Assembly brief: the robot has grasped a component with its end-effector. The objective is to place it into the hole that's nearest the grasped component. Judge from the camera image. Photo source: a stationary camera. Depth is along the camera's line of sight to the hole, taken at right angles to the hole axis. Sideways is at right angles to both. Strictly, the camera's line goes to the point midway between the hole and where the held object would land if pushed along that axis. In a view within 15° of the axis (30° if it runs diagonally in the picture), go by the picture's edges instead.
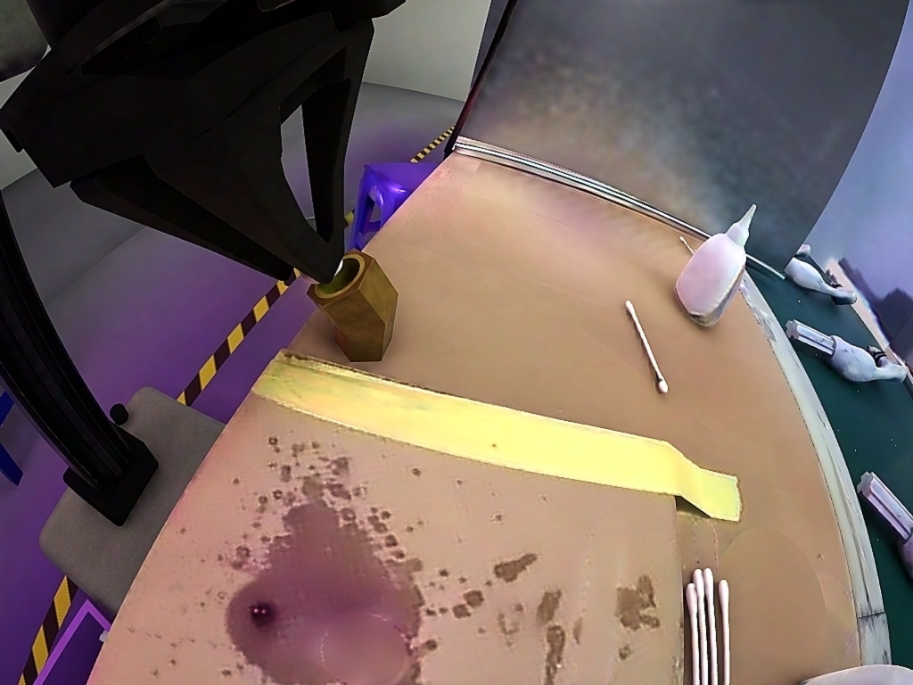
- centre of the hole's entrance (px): [338, 275]
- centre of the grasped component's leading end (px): [322, 268]
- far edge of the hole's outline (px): [331, 266]
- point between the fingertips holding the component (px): [312, 267]
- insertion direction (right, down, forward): [0.33, 0.57, 0.75]
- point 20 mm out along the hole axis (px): [308, 235]
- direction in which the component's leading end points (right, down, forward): [0.11, 0.59, 0.80]
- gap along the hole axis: 4 mm
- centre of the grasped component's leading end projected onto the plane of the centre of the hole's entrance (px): [328, 276]
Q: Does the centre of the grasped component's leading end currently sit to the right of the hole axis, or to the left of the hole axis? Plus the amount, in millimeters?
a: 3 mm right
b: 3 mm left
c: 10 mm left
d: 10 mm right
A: b
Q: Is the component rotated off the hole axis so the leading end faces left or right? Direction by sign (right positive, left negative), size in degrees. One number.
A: -10
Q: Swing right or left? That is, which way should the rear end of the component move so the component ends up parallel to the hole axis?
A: left
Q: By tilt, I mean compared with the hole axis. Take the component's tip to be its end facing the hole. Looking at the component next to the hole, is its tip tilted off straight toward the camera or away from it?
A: Its tip is tilted off away from the camera.
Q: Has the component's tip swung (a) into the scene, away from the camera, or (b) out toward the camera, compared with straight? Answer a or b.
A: a
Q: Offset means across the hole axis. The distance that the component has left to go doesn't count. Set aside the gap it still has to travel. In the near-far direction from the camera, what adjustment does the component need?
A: Move it nearer the camera.
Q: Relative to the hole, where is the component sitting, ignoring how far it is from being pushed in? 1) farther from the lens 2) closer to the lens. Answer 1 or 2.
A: 1
